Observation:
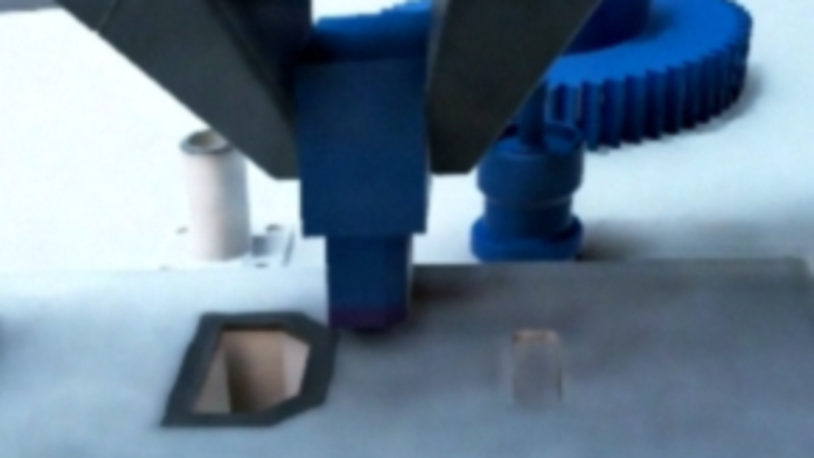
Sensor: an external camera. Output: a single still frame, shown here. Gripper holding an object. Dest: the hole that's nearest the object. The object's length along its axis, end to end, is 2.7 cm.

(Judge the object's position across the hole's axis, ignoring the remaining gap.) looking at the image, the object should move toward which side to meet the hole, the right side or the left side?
the left side

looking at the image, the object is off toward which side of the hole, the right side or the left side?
the right side

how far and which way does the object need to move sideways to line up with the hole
12.3 mm left

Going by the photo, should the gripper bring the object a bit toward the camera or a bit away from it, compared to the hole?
A bit toward the camera, 11.1 mm.

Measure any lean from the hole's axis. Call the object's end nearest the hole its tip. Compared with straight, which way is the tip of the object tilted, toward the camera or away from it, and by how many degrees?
Toward the camera, 4°

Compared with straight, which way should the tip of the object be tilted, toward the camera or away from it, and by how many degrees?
Away from the camera, 4°

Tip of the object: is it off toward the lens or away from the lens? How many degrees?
Toward the lens, 4°
